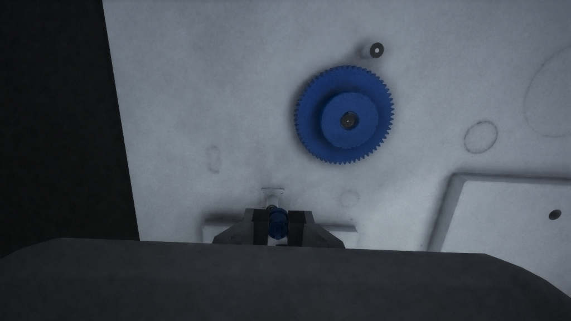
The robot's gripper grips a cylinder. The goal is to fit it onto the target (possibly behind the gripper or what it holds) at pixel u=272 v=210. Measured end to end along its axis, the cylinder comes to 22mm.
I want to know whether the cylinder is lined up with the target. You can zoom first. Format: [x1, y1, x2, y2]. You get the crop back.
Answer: [230, 170, 330, 270]
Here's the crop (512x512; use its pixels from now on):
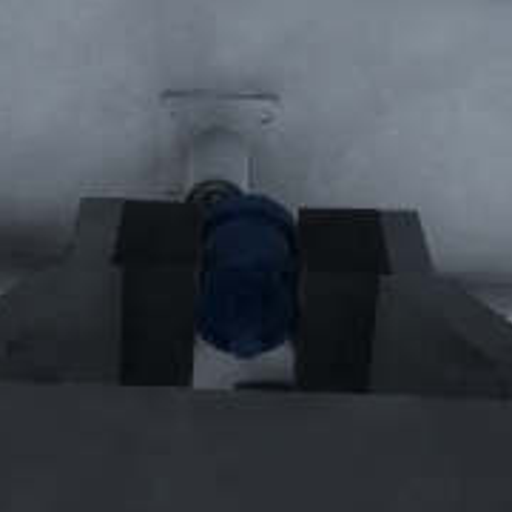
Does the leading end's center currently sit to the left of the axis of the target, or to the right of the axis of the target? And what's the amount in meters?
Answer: right, 0.0039 m
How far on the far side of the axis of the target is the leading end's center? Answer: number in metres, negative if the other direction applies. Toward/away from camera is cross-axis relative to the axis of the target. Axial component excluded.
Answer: 0.0019
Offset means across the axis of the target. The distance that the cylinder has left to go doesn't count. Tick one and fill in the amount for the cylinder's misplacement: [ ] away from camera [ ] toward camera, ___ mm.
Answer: Away from camera, 1.9 mm
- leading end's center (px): (245, 241)
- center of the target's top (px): (216, 208)
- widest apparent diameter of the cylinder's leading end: 111 px
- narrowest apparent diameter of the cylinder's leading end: 96 px
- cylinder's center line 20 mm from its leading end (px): (244, 335)
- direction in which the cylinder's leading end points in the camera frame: [-0.03, -0.31, 0.95]
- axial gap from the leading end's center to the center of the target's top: 0.0048 m
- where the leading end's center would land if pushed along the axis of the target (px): (245, 221)
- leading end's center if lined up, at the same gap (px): (215, 228)
